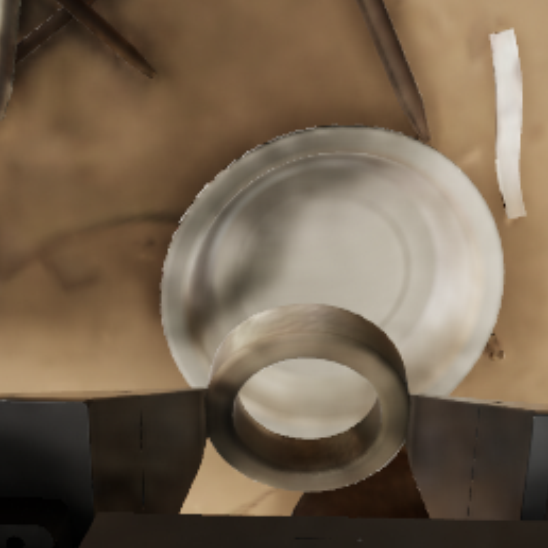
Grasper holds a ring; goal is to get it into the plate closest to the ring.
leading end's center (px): (308, 384)
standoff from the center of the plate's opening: 37.9 mm
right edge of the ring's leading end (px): (403, 360)

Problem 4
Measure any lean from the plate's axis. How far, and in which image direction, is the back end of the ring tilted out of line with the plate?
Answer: 11° to the left
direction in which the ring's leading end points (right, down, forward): [-0.02, -0.55, 0.83]
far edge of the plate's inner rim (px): (383, 426)
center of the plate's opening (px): (339, 303)
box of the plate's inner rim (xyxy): [174, 139, 493, 437]
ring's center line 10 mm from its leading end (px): (307, 410)
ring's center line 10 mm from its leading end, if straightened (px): (314, 405)
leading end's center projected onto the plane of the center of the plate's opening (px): (288, 319)
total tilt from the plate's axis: 12°
